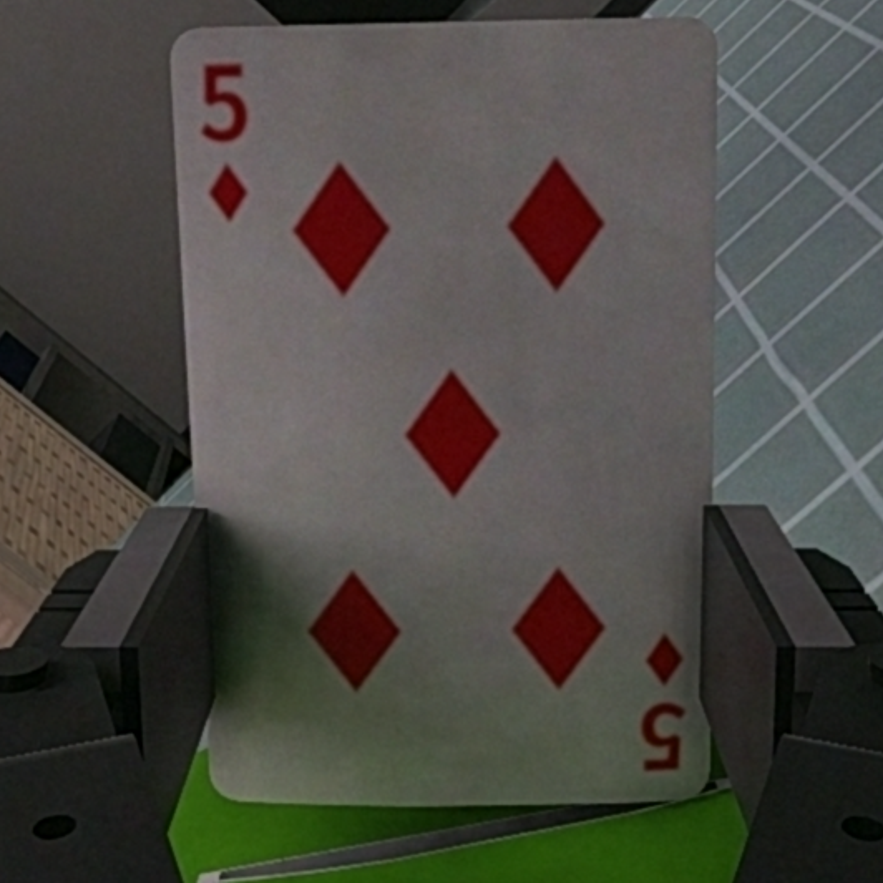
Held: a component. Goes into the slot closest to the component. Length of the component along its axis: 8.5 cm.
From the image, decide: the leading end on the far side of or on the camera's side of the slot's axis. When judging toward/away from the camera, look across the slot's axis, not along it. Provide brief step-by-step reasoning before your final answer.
Leading end at (458, 802), slot at (466, 836)
Gap along the axis ≈ 5.2 mm
Pushed straight in, it lands at (467, 844)
Its miss has a component of 8.4 px towards the camera
Scale that way ≈ 5.16 px/mm
Offset = 8.4 / 5.16 = 1.6 mm
Answer: camera's side
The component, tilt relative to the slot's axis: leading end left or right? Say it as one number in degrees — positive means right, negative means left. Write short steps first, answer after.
Leading end at (458, 802)
50 mm back along its center line: (450, 364)
If it were straight, that would be at (363, 372)
The difference has a component of 87.0 px right
At about 9.54 px/mm, that's 87.0 / 9.54 = 9.1 mm
Its rear end leans asin(9.1 / 50) = 10° that way, so its leading end points left
Answer: -10
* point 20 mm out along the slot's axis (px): (430, 673)
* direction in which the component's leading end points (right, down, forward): [0.02, 0.99, 0.17]
